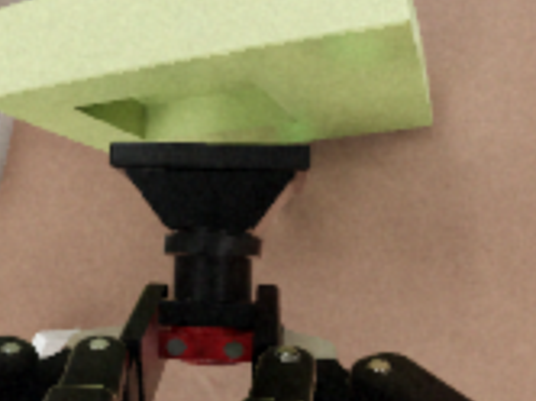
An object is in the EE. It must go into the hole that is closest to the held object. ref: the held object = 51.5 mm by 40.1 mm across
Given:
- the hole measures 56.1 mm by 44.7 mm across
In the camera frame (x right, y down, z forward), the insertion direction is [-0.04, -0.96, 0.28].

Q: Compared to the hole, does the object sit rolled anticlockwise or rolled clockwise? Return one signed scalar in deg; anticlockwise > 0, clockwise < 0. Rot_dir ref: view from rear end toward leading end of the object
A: -17.5

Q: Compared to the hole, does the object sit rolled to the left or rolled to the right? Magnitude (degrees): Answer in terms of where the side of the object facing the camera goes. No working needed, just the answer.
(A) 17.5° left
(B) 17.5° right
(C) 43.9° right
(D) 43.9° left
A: B

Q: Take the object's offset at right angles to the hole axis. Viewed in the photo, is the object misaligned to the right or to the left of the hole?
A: Right

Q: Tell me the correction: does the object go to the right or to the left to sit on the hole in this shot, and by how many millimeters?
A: To the left, 8 millimeters

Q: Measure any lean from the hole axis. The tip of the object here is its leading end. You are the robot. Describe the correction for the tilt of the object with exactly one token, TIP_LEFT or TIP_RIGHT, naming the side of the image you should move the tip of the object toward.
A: TIP_LEFT

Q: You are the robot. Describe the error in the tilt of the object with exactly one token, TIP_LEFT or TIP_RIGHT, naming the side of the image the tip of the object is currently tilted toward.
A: TIP_RIGHT

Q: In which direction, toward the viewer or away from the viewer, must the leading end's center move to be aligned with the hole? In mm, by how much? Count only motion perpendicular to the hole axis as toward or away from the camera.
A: Hard to tell from this view: probably between 2 mm away and 17 mm away. I'd look again from closer, or from another side.
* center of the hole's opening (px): (189, 114)
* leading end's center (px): (216, 158)
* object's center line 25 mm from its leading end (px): (212, 247)
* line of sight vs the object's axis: 77.6°
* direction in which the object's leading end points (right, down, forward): [0.02, -0.96, 0.29]
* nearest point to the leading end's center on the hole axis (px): (189, 165)
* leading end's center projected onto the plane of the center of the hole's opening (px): (215, 105)
